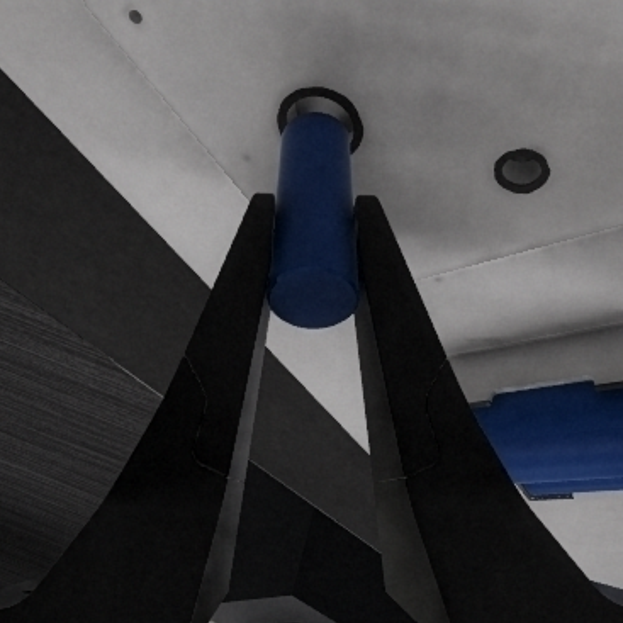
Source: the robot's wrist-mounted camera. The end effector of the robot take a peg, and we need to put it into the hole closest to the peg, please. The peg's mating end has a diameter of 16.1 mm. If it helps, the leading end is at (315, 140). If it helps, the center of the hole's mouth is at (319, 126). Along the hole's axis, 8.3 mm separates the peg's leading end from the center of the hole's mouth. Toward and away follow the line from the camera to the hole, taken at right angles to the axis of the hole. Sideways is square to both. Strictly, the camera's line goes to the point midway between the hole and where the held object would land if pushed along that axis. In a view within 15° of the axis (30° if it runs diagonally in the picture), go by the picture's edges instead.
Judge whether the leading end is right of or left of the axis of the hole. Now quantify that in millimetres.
Right, 0.5 mm
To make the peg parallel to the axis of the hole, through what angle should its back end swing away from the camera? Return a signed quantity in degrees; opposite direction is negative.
6
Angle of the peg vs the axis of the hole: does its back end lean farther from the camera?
No
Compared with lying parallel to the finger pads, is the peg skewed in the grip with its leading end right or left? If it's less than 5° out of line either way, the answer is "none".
none
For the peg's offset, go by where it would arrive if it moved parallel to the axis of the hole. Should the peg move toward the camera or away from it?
away
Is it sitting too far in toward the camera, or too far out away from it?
Too far in toward the camera
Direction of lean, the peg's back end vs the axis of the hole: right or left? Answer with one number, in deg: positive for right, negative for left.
13
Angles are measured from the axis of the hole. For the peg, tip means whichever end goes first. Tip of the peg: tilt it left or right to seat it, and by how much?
Right by 13°
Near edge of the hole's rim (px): (331, 100)
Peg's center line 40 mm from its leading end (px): (314, 261)
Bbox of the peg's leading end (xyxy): [281, 110, 349, 168]
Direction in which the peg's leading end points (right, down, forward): [0.00, -0.64, 0.77]
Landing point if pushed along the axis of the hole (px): (324, 121)
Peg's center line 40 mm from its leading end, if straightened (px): (261, 258)
